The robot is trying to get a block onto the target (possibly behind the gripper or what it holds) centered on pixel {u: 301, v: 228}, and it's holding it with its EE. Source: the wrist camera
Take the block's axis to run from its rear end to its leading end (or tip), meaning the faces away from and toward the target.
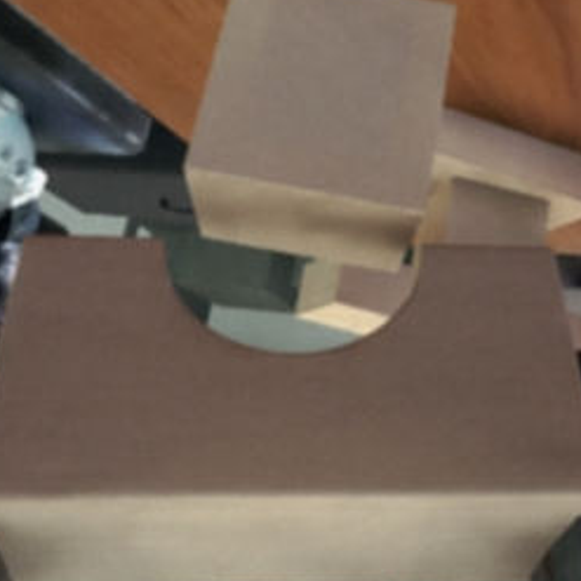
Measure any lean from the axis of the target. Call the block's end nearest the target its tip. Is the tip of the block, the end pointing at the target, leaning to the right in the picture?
No
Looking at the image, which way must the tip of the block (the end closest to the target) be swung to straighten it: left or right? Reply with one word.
right
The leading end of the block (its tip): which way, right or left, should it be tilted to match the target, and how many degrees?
Right, 10°
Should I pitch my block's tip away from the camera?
No.
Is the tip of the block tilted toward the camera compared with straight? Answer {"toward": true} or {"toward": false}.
{"toward": false}
